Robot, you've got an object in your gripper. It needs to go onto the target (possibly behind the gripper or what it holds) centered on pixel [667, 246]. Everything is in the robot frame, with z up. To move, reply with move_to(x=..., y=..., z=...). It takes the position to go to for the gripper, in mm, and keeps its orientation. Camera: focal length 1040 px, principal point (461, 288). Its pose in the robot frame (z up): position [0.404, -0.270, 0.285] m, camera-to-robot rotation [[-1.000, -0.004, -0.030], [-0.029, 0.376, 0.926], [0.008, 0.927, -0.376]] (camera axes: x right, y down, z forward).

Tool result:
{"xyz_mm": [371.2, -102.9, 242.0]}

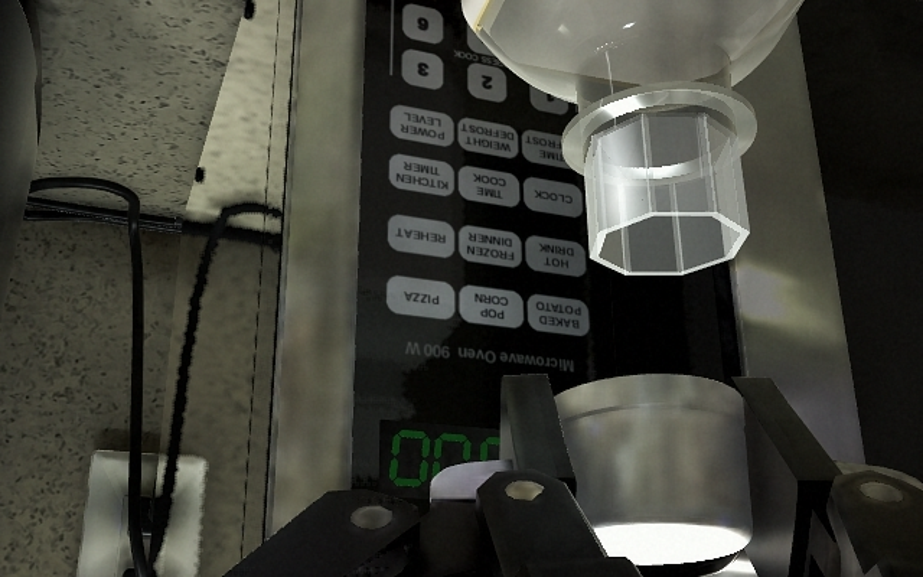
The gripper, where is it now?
[371.2, -102.9, 242.0]

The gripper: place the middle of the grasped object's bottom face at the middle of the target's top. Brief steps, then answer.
Now at [371.2, -102.9, 242.0]
Move by [-5.9, -3.1, -26.9]
x: 371.2 - 5.9 = 365.3
y: -102.9 - 3.1 = -106.0
z: 242.0 - 26.9 = 215.1
=> move_to(x=365.3, y=-106.0, z=215.1)
